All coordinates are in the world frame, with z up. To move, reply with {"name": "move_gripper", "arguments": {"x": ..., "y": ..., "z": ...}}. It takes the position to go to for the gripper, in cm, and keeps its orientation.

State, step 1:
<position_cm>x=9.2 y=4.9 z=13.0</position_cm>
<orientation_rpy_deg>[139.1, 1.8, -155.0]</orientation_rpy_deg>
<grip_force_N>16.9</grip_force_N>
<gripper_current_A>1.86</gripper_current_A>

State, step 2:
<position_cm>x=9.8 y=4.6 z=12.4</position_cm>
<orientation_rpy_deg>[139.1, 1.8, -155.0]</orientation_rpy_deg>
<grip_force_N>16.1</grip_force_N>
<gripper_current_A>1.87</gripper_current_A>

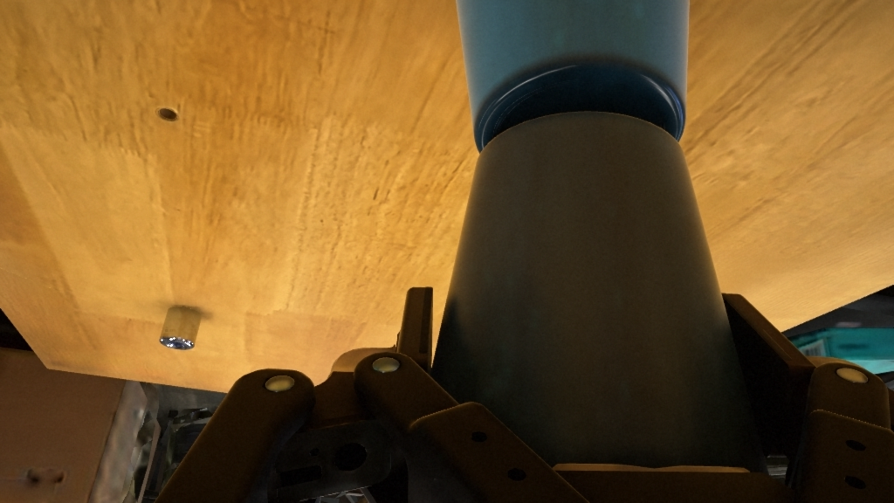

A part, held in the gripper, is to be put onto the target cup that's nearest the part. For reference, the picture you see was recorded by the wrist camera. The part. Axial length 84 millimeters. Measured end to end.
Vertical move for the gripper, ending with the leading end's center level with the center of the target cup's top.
{"name": "move_gripper", "arguments": {"x": 9.8, "y": 4.6, "z": 12.0}}
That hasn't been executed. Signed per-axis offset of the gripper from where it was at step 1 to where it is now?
x=0.6 y=-0.3 z=-0.6
